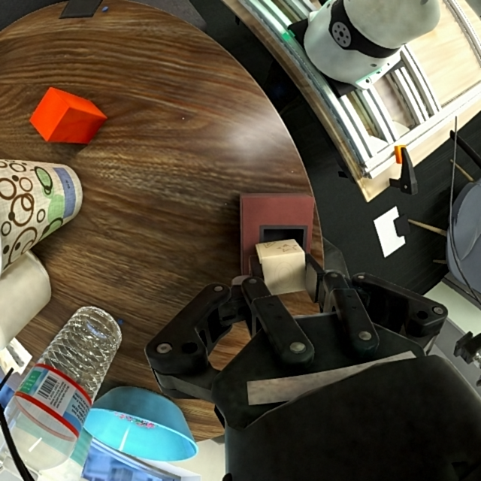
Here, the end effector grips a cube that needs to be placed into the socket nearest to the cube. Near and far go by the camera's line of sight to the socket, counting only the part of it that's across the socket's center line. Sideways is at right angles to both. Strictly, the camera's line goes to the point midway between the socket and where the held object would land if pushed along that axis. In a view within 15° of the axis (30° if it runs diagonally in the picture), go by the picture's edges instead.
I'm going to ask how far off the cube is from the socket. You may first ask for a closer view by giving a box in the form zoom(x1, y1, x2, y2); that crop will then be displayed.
zoom(220, 200, 330, 310)
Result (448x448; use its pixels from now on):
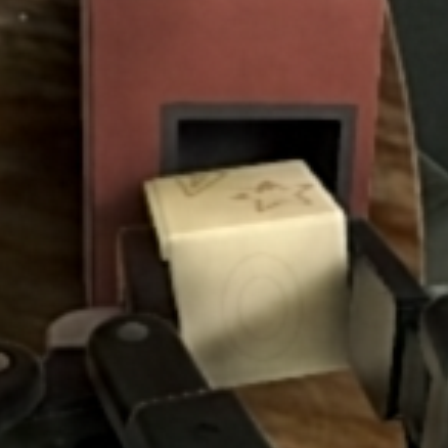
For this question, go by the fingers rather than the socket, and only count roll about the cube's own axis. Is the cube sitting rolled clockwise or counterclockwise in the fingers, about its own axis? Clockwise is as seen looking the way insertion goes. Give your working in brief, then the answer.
Across its leading end, its midline runs from (153, 252) to (309, 226)
Square in the fingers, that would run from (152, 243) to (309, 234)
So it's rolled about 7° counterclockwise
Final answer: counterclockwise
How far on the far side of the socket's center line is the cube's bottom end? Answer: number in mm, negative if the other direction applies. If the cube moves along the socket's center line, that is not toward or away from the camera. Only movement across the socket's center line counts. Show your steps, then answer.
Leading end at (232, 239), socket at (257, 197)
Gap along the axis ≈ 1.9 mm
Pushed straight in, it lands at (230, 235)
Its miss has a component of 19.6 px away from the camera
Scale that way ≈ 4.68 px/mm
Offset = 19.6 / 4.68 = 4.2 mm
Final answer: 4.2
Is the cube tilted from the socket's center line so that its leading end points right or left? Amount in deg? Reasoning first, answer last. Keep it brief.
Leading end at (232, 239)
20 mm back along its center line: (251, 285)
If it were straight, that would be at (255, 284)
The difference has a component of 3.6 px left
At about 5.77 px/mm, that's 3.6 / 5.77 = 0.6 mm
Its rear end leans asin(0.6 / 20) = 2° that way, so its leading end points right
Final answer: right, 2 deg
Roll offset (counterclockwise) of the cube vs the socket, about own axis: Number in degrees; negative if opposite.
8
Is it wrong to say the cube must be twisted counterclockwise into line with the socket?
Yes
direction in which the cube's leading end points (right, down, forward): [-0.03, -0.33, 0.94]
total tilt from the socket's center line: 2 deg
